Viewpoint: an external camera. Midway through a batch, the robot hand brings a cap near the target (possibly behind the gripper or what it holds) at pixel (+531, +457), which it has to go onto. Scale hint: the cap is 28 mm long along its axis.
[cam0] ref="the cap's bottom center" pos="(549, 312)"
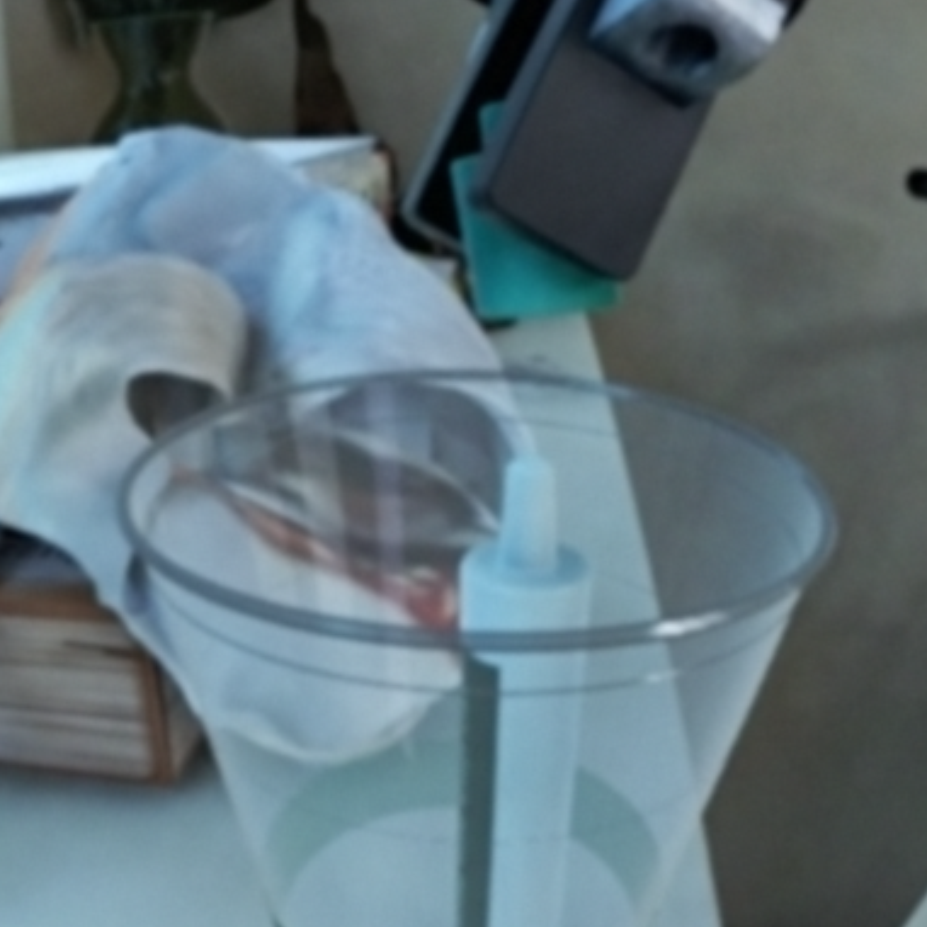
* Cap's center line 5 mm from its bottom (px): (544, 274)
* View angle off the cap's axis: 87°
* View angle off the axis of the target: 70°
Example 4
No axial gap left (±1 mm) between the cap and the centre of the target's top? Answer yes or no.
No
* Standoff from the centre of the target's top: 19.1 mm
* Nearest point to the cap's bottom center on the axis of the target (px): (537, 317)
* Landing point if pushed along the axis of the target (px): (543, 449)
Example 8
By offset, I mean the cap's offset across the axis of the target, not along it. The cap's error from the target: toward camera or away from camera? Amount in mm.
Away from camera, 3.4 mm.
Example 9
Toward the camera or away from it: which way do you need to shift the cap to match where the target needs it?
Toward
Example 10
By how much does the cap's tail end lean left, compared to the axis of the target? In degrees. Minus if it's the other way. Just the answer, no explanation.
9
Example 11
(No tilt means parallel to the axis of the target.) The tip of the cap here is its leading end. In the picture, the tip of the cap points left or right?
right
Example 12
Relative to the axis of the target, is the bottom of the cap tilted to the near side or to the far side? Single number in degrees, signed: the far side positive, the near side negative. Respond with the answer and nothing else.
-10
